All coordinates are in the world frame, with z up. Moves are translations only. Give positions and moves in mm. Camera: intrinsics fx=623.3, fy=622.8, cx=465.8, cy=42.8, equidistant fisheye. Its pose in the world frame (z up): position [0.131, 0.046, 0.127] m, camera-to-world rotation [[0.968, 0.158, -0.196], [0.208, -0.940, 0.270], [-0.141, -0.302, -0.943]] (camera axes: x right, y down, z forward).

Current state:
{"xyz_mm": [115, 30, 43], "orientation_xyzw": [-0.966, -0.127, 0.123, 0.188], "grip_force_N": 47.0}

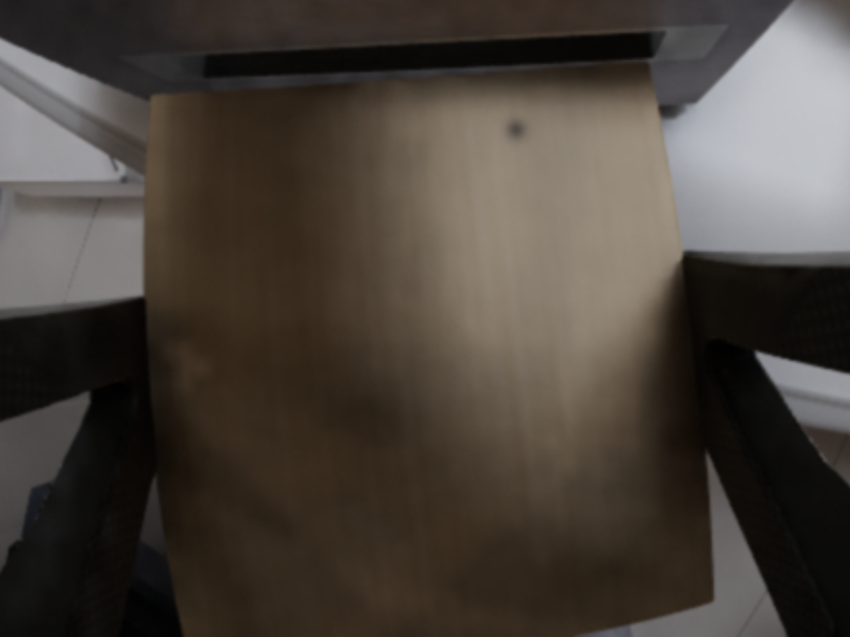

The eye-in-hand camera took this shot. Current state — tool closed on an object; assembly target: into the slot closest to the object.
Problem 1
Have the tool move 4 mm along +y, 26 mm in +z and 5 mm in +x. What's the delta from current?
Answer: [5, 4, 26]
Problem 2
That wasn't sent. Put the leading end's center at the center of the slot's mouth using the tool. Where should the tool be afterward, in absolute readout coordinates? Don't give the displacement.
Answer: [115, 35, 44]
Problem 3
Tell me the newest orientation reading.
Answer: [-0.966, -0.127, 0.123, 0.188]
